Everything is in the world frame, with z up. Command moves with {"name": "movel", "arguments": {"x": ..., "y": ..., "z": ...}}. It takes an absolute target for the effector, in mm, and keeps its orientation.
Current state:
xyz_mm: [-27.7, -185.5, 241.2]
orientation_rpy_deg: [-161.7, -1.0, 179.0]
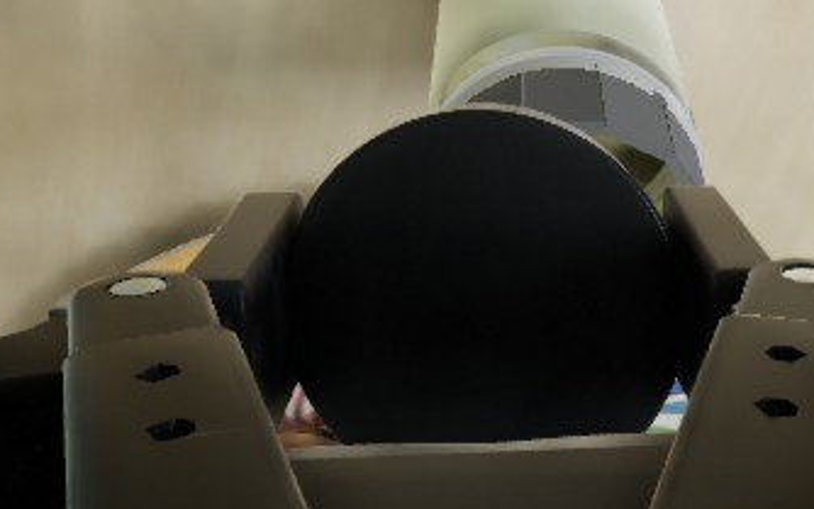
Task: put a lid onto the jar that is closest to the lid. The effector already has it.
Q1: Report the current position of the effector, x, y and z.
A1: [-27.7, -185.5, 241.2]
